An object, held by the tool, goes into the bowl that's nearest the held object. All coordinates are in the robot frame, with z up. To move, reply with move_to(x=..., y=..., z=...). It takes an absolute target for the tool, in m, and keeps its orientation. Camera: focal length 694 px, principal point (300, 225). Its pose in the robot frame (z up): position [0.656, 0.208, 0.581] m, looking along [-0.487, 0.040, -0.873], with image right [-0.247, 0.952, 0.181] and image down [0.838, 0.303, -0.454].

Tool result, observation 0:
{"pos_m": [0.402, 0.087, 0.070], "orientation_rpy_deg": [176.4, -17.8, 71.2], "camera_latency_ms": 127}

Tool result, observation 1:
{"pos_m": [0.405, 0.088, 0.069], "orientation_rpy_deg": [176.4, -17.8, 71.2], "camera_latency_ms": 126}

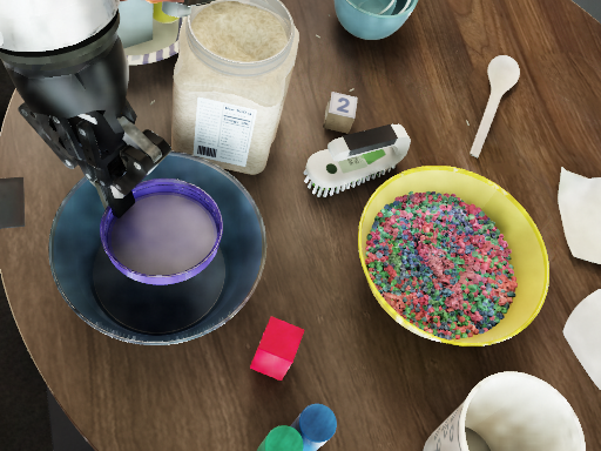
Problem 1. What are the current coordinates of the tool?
[0.405, 0.088, 0.069]

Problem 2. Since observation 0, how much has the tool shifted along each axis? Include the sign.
[0.003, 0.001, -0.001]

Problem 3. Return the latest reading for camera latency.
126 ms

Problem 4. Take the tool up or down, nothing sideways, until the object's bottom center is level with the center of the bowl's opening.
move_to(x=0.405, y=0.088, z=0.060)
